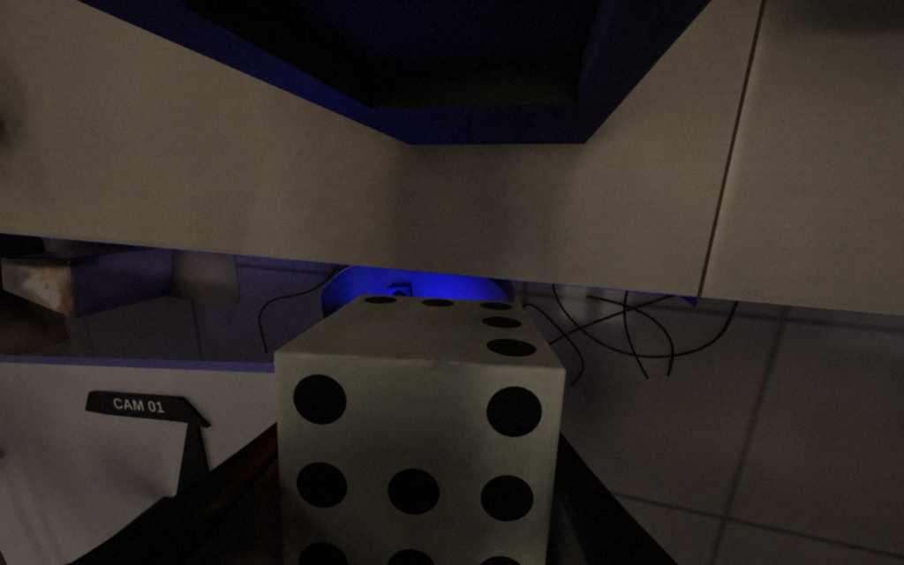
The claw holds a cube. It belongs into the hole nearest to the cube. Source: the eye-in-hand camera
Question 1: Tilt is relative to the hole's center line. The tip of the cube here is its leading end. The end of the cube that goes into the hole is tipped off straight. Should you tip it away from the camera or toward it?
toward
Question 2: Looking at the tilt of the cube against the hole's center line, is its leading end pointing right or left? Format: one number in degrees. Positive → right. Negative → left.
1.1
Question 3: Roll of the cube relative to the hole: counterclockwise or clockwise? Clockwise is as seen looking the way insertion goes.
Clockwise
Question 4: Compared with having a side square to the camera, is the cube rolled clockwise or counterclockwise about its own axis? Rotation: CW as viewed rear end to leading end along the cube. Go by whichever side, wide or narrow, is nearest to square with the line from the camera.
Counterclockwise
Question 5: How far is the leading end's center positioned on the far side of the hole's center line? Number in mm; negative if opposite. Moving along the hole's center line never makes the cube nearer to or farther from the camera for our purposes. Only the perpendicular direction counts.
5.8
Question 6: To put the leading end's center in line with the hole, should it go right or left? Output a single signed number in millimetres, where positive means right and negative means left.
0.5
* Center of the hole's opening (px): [438, 68]
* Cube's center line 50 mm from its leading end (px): [426, 478]
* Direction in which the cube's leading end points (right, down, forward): [0.04, -0.98, -0.17]
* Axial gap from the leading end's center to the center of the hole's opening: 59.8 mm
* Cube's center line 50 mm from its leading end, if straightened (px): [429, 469]
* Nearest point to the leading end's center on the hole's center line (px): [434, 326]
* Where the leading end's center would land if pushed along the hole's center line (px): [436, 77]
